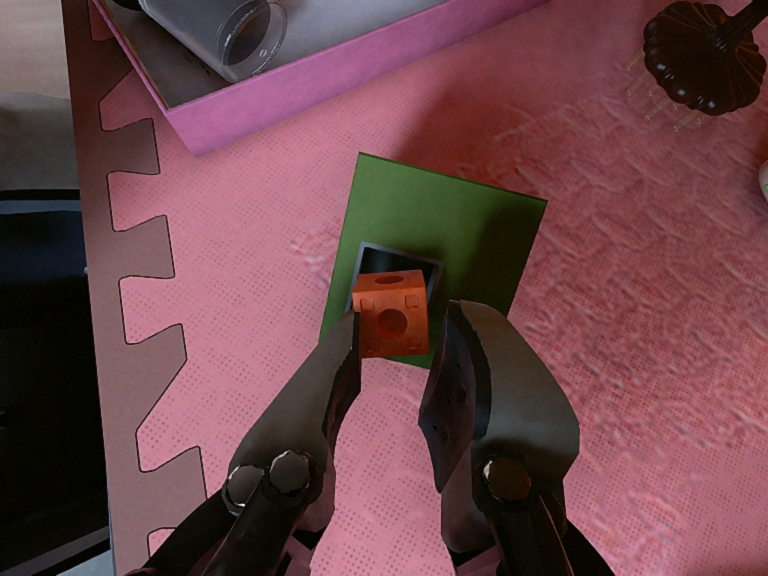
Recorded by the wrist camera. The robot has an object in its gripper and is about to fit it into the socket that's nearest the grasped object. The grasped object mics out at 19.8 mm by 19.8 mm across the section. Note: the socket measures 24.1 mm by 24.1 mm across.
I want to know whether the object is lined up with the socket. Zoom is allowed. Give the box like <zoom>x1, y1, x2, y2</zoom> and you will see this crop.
<zoom>310, 190, 480, 360</zoom>
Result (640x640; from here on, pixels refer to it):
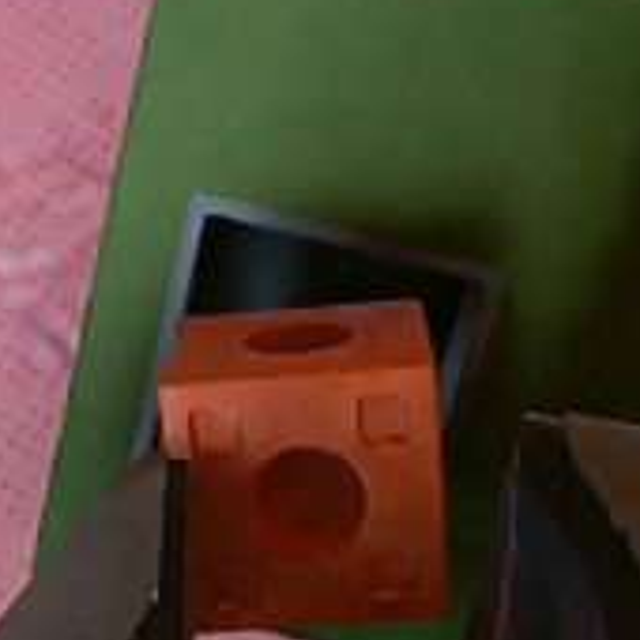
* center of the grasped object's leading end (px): [311, 419]
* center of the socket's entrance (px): [310, 382]
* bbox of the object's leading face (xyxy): [183, 297, 435, 535]
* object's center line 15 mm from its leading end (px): [308, 481]
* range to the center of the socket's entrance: 12.4 cm
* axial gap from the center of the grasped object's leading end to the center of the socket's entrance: 0.7 mm
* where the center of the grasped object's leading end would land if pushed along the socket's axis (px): [311, 417]
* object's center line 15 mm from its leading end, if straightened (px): [308, 479]
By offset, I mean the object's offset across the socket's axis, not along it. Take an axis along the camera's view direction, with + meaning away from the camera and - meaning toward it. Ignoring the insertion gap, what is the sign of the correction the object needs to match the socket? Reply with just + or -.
-
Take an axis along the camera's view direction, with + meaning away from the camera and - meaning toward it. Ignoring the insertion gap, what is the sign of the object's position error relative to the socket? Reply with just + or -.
+
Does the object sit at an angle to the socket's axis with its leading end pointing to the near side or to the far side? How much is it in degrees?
near side, 1°
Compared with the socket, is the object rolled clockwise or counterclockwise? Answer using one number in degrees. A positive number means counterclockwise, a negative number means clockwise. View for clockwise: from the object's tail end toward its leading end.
19
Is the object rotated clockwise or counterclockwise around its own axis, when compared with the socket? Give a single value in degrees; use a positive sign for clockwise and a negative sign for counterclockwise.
-19
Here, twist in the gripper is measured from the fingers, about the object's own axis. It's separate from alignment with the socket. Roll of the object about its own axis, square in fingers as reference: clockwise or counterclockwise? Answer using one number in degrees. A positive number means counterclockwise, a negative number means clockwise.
8
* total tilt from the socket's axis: 1°
